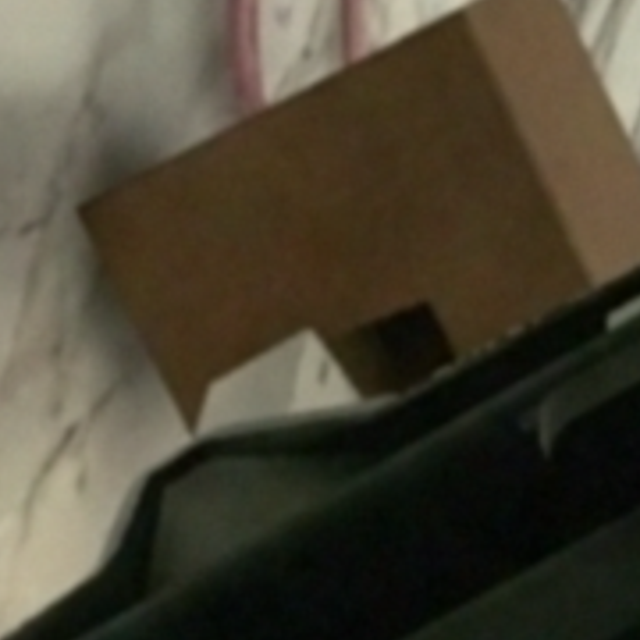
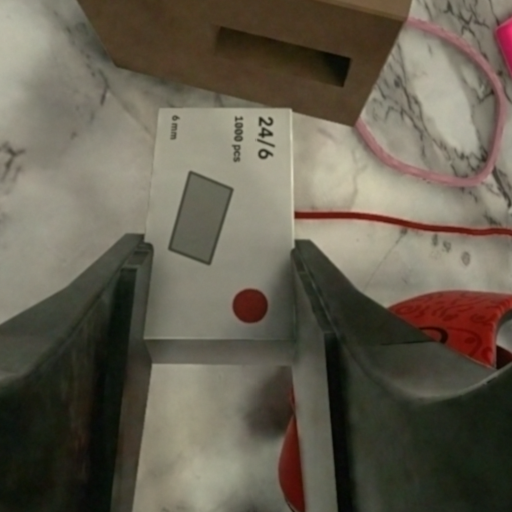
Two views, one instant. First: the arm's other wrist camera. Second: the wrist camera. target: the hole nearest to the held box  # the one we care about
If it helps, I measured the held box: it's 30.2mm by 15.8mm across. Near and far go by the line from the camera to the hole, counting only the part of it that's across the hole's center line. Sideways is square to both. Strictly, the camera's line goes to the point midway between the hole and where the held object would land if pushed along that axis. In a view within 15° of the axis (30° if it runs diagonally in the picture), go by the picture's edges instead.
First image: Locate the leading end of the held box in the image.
(324, 443)

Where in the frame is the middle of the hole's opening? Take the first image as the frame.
(426, 430)

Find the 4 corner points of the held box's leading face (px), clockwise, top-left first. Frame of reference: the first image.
(210, 383), (309, 326), (437, 502), (338, 554)

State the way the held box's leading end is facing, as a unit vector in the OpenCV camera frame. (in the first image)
[0.11, -0.41, 0.91]

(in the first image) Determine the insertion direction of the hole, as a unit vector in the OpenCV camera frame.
[0.52, -0.34, 0.78]

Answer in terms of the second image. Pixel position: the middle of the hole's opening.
(277, 56)

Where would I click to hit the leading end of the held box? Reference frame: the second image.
(226, 127)

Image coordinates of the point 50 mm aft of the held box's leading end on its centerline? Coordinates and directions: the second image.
(217, 330)

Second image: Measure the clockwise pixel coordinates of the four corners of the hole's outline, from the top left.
(205, 22), (353, 58), (342, 87), (211, 55)

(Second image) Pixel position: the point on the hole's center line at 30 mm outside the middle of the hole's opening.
(245, 174)

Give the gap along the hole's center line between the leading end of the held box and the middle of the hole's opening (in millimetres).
19.9 mm

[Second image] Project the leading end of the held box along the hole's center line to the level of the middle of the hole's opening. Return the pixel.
(248, 51)

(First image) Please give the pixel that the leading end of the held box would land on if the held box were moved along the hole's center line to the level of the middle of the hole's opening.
(396, 386)

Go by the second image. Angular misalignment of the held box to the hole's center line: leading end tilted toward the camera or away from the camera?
Away

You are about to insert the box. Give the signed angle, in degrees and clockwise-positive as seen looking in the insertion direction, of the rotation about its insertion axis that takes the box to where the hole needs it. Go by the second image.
+2°

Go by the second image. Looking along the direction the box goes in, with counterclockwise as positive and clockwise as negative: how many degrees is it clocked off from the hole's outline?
2°

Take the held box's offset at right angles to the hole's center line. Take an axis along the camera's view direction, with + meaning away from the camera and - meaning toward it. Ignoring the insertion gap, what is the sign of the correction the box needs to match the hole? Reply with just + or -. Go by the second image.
-

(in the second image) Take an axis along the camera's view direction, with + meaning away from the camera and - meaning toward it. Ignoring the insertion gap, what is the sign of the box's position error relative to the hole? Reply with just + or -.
+

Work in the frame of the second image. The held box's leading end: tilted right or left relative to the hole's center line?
Left

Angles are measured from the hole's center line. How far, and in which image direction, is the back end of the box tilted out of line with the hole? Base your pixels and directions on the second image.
11° to the right

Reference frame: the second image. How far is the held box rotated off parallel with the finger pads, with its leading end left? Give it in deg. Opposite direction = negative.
-1

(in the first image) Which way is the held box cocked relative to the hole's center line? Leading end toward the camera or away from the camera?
Away
